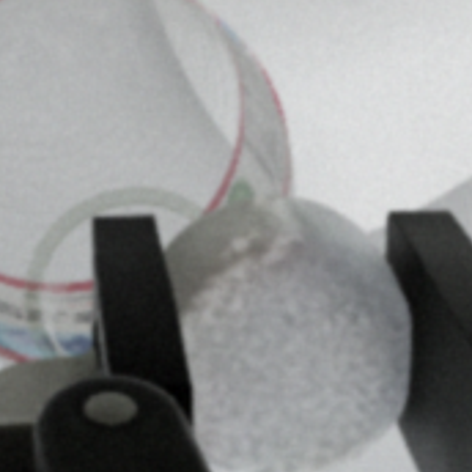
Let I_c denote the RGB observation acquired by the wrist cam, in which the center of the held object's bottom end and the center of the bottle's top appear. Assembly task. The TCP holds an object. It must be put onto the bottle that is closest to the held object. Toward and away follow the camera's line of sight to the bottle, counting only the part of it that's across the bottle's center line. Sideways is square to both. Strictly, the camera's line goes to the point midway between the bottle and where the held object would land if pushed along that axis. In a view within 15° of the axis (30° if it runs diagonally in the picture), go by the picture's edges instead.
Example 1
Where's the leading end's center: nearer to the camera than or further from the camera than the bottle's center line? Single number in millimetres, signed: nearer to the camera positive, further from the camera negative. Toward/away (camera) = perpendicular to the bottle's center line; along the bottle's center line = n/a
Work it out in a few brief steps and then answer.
Leading end at [267, 315], bottle at [147, 329]
Gap along the axis ≈ 14.6 mm
Pushed straight on, it lands at [238, 265]
Its miss has a component of 17.2 px nearer to the camera
Scale that way ≈ 7.85 px/mm
Offset = 17.2 / 7.85 = 2.2 mm
=> 2.2

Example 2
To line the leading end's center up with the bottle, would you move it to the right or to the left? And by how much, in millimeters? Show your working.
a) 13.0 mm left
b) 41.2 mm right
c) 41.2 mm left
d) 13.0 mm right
Leading end at [267, 315], bottle at [147, 329]
Gap along the axis ≈ 14.6 mm
Pushed straight on, it lands at [238, 265]
Its miss has a component of 109.5 px to the right
Scale that way ≈ 8.4 px/mm
Offset = 109.5 / 8.4 = 13.0 mm
=> a

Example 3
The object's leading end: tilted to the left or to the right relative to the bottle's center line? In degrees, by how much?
Right, 5°

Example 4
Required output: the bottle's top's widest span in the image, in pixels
188 px

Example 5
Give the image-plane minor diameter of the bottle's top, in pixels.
173 px

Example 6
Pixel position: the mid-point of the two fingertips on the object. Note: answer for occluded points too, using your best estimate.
[266, 295]

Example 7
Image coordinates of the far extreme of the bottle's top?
[186, 407]

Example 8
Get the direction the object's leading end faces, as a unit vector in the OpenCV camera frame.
[-0.04, -0.21, 0.98]

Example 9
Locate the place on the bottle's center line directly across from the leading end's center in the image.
[168, 384]
